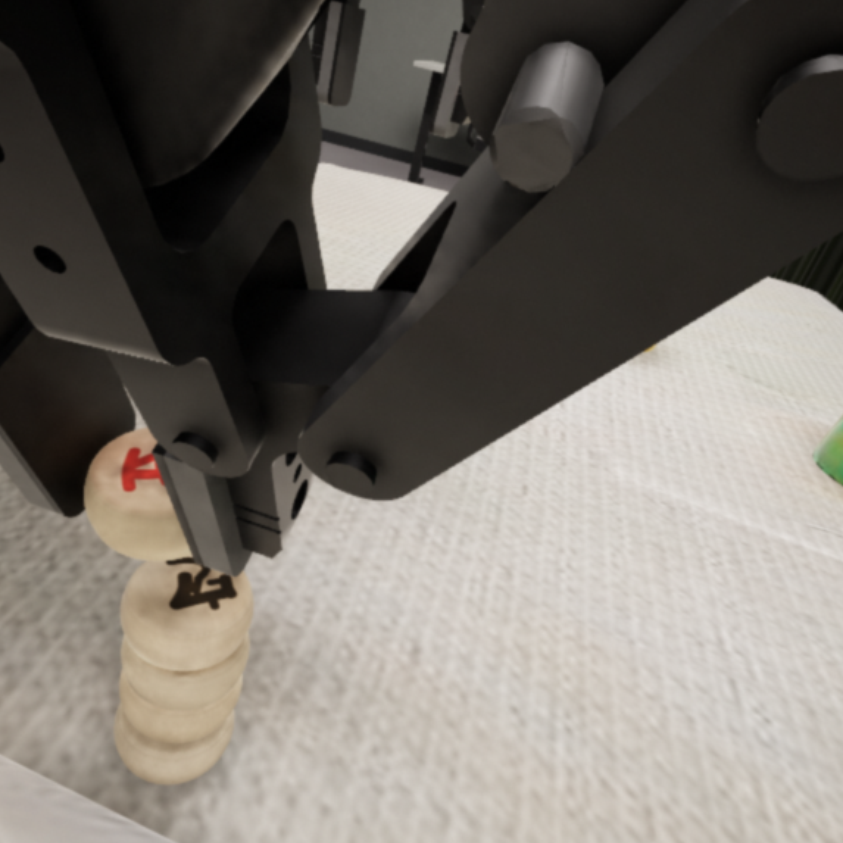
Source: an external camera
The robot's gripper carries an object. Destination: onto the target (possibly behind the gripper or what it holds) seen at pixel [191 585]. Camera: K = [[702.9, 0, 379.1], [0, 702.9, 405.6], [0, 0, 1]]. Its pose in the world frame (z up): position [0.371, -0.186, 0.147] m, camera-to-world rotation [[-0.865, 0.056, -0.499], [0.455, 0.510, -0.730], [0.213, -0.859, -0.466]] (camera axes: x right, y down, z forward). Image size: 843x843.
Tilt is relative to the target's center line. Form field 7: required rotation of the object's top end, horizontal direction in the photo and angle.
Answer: Right, 5°
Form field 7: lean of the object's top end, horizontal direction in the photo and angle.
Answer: Left, 5°
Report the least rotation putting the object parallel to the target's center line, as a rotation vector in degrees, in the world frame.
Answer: [5, -7, 0]
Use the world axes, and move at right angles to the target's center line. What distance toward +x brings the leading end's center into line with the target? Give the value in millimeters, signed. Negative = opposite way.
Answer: -6.4
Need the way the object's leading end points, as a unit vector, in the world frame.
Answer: [-0.12, -0.09, -0.99]
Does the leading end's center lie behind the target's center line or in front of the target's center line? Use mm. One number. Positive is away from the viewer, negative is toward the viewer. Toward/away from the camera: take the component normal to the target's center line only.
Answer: -2.5
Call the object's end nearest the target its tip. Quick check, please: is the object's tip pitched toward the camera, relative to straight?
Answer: No
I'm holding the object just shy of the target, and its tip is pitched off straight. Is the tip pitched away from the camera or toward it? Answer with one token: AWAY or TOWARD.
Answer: AWAY
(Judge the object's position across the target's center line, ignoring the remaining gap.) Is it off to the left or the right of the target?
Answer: left
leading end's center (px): (165, 513)
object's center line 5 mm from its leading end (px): (164, 492)
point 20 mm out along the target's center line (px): (201, 503)
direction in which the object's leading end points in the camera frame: [-0.15, 0.80, 0.58]
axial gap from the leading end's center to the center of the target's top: 19.3 mm
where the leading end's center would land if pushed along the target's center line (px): (157, 593)
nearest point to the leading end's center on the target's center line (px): (200, 506)
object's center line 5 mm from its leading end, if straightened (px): (167, 490)
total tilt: 8°
